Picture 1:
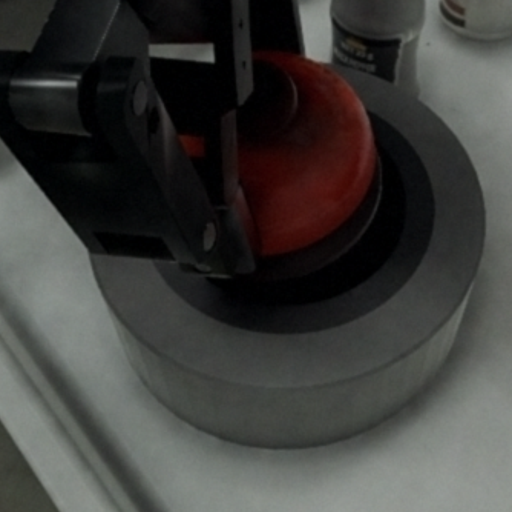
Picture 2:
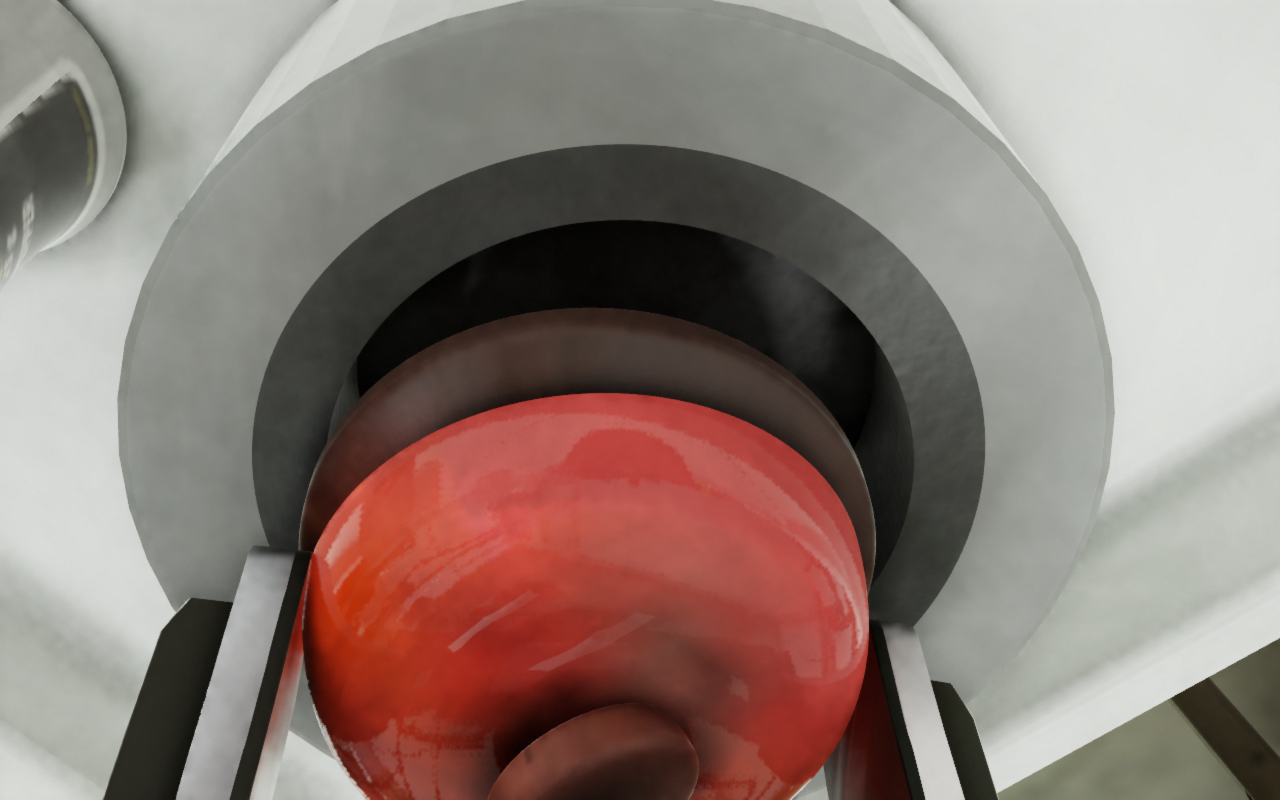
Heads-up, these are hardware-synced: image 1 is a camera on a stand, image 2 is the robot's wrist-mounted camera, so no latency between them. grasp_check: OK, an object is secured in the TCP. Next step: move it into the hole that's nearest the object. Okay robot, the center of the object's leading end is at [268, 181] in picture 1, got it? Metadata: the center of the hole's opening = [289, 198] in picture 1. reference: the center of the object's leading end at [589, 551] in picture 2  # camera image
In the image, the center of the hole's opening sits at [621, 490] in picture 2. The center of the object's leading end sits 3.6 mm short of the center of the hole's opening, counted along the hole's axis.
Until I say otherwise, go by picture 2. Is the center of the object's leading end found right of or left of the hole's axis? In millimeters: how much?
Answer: 4 mm left
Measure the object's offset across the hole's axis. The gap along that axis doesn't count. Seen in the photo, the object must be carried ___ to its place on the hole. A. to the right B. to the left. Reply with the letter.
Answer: A
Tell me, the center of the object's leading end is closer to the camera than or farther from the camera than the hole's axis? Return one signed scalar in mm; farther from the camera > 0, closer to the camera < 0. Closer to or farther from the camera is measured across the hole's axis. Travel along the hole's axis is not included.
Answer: 7
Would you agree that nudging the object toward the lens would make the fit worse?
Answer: No
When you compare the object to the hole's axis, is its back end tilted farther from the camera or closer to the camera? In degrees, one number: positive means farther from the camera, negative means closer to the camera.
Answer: 2
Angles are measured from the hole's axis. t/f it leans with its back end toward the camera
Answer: false
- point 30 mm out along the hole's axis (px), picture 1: [288, 138]
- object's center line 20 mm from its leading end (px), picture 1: [263, 141]
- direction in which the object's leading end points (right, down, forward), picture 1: [-0.01, 0.64, 0.77]
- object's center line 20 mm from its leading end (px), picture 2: [591, 662]
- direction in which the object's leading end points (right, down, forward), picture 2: [-0.04, -0.55, 0.83]
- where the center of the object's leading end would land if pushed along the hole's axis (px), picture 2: [589, 534]
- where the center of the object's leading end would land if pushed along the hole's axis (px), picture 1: [268, 187]
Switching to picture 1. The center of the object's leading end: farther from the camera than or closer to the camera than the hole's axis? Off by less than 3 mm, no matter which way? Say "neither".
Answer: farther
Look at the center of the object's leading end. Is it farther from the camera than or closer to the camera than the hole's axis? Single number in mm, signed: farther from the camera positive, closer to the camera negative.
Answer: 4
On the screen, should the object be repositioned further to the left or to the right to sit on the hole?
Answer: It should be repositioned further to the right.
